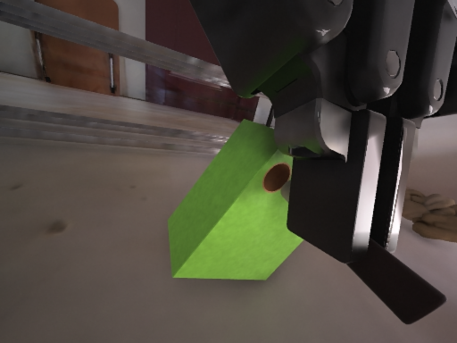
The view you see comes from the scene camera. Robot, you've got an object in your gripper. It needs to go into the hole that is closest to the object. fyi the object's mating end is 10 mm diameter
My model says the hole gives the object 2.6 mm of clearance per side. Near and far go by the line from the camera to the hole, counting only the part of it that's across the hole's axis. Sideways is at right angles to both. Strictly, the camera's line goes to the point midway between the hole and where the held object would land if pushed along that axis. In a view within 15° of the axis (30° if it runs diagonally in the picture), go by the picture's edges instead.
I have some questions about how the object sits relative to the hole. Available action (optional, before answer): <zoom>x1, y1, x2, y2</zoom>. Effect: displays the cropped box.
<zoom>230, 130, 330, 230</zoom>
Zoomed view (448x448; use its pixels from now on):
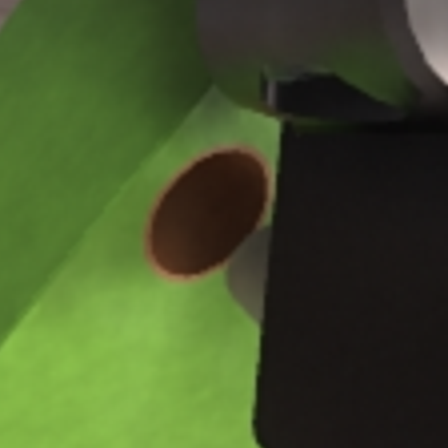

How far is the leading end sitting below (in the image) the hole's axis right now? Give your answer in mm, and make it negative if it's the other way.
0.2

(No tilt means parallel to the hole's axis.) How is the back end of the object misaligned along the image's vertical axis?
Tilted down

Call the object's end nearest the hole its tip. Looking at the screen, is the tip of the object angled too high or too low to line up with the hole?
Too high

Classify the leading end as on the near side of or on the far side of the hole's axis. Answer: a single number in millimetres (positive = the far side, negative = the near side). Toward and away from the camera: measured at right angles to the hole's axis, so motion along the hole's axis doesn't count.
2.7

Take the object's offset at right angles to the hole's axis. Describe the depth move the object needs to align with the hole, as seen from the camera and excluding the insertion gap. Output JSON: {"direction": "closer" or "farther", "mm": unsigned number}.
{"direction": "closer", "mm": 2.7}
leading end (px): (266, 260)
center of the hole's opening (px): (210, 215)
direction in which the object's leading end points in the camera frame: [-0.27, -0.48, 0.84]
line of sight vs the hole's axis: 51°
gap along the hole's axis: 6.8 mm
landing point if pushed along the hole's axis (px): (221, 227)
